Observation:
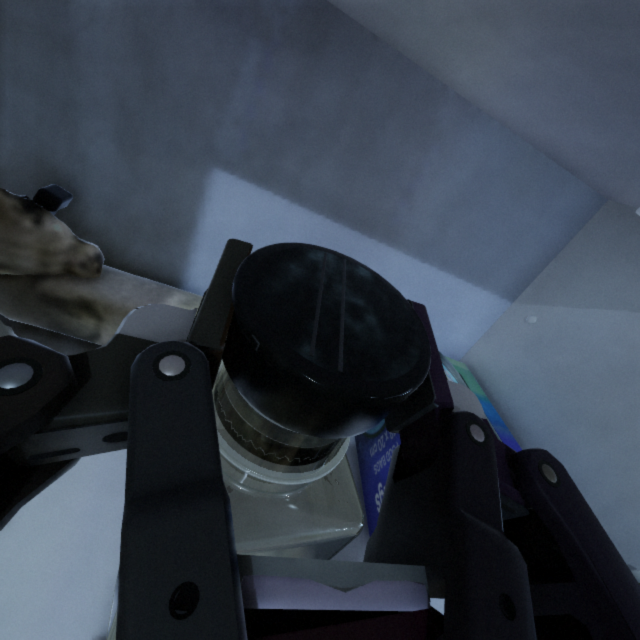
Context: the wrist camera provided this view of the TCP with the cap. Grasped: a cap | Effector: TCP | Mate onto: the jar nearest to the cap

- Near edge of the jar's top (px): [268, 425]
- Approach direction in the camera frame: [-0.42, 0.77, 0.48]
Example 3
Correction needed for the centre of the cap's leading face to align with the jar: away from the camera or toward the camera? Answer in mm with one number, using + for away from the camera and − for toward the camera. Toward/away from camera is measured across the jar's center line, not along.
+3.7
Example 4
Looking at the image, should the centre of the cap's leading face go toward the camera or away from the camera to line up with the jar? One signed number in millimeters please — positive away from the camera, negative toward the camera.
+3.7
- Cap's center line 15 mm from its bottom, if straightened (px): [336, 310]
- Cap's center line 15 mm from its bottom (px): [335, 315]
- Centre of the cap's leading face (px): [313, 349]
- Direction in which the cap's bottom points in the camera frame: [-0.39, 0.68, 0.63]
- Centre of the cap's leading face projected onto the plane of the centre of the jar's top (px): [296, 380]
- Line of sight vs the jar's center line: 50.4°
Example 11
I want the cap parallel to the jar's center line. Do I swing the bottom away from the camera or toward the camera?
Toward
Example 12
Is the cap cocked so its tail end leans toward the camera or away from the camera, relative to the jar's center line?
Toward
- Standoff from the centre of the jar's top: 13.7 mm
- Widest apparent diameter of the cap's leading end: 188 px
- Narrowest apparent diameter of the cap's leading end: 135 px
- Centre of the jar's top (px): [298, 373]
